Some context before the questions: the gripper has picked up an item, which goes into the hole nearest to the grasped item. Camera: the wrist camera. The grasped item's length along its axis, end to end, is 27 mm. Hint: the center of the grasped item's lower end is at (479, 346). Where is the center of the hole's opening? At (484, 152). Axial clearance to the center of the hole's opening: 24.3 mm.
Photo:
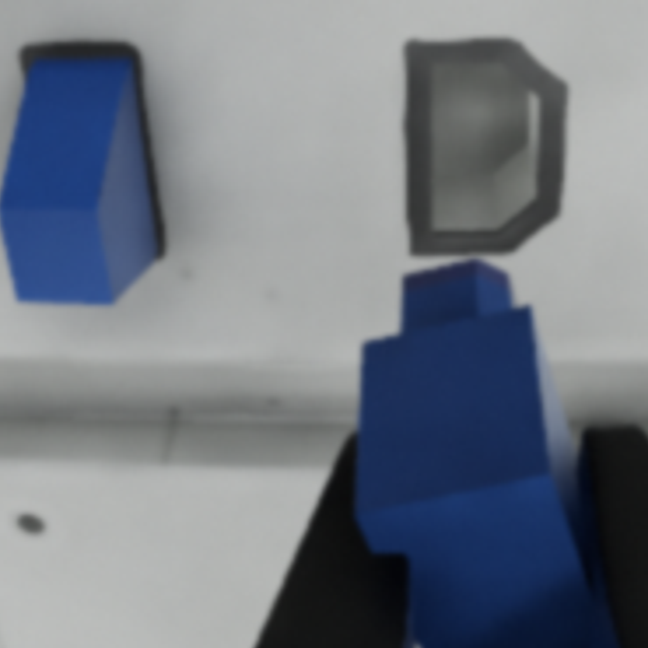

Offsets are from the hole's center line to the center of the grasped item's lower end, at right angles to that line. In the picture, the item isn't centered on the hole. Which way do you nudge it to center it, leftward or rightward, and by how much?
Rightward, 1.4 mm
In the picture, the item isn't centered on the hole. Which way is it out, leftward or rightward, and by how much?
Leftward, 1.4 mm
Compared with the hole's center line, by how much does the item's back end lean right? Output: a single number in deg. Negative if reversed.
0.6
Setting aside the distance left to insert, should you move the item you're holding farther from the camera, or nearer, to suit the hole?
Nearer
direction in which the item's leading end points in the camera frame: [-0.06, -0.48, 0.88]
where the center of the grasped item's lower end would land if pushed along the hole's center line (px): (472, 186)
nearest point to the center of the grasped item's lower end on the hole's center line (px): (494, 308)
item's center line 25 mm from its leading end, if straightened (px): (490, 584)
